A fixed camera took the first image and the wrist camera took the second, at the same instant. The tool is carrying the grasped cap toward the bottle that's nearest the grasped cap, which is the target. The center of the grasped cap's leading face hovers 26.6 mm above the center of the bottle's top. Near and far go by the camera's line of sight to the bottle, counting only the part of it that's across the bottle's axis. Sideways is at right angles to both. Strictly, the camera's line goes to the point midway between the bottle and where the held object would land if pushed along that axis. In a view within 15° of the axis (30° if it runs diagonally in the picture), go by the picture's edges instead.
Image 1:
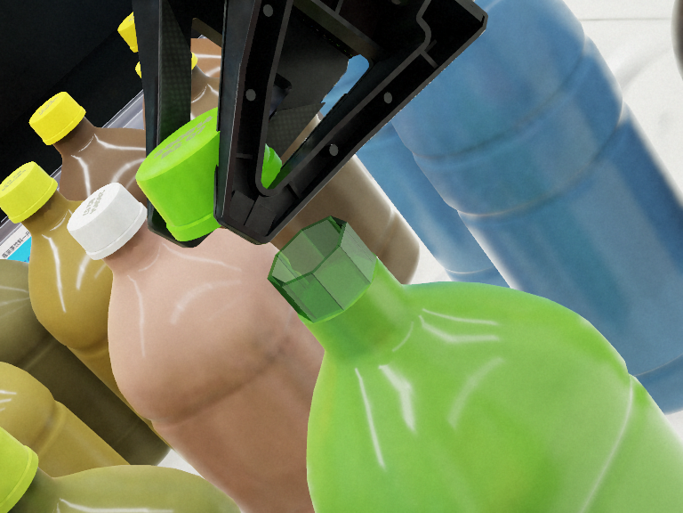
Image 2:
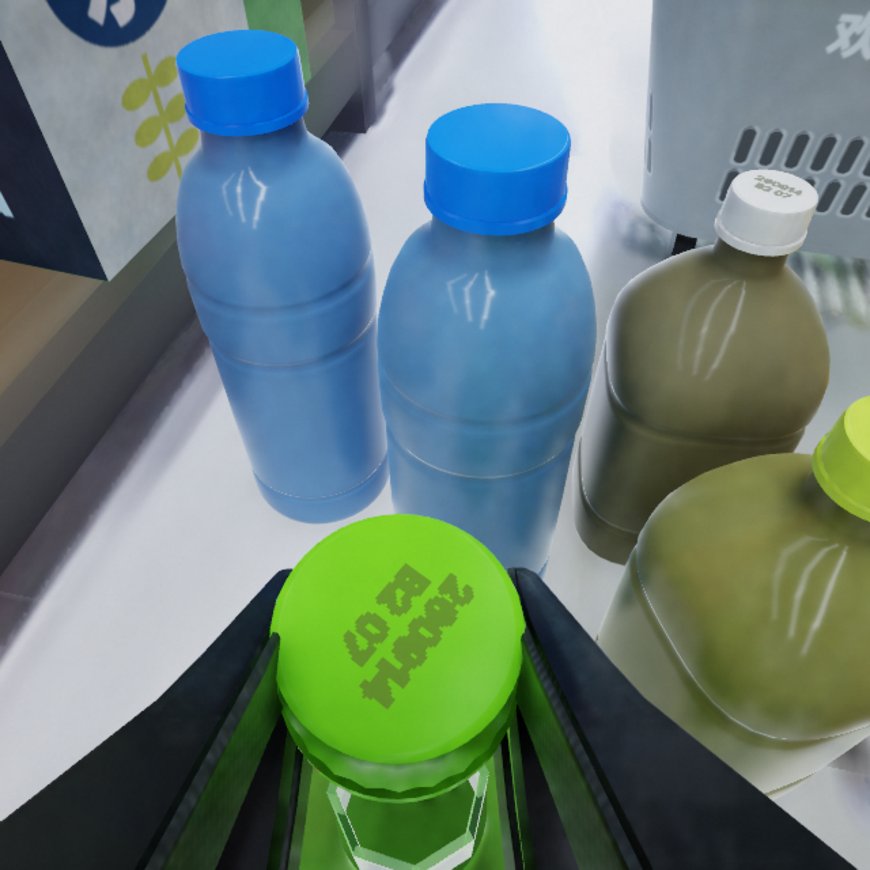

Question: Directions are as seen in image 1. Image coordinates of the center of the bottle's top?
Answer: (306, 250)
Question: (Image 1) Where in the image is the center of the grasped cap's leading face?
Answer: (227, 198)
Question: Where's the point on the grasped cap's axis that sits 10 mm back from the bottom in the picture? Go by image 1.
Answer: (203, 166)
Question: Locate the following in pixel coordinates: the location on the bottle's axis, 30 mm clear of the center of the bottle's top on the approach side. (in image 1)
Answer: (236, 167)
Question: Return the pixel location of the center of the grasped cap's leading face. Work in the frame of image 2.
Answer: (400, 670)
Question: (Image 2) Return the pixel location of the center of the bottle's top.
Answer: (408, 781)
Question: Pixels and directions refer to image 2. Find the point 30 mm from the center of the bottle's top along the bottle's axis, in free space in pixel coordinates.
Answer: (399, 718)
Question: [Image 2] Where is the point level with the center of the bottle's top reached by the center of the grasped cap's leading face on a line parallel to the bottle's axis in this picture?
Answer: (407, 732)
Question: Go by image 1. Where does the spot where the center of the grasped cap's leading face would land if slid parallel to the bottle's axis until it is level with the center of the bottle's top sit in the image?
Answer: (291, 271)
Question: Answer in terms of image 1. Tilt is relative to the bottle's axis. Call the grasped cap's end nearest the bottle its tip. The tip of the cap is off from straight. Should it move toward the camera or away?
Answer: away
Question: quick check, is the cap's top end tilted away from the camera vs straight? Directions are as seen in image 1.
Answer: yes
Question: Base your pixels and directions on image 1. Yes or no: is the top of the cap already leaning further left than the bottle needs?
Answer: no
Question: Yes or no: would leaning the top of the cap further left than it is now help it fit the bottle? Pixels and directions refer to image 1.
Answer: yes
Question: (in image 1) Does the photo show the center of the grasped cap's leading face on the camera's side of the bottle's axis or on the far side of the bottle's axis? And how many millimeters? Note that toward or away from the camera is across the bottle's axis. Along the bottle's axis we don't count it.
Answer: 3.6 mm to the camera's side
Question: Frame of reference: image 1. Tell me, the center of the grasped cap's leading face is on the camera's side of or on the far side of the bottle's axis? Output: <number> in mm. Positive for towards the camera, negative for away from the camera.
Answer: 3.6
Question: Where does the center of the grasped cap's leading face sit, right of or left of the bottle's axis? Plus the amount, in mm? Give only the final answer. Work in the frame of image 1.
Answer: 6.6 mm left
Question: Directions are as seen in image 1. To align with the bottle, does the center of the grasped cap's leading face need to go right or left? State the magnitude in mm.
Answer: 6.6 mm right
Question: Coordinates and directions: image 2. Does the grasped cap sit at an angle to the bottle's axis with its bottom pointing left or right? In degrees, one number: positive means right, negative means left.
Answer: -1
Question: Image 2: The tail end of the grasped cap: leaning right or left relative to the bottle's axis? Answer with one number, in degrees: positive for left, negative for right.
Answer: -1
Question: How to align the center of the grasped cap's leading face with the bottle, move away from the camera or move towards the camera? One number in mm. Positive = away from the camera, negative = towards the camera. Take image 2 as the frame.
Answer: -7.5
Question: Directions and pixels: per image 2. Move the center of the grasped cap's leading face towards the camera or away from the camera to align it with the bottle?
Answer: towards
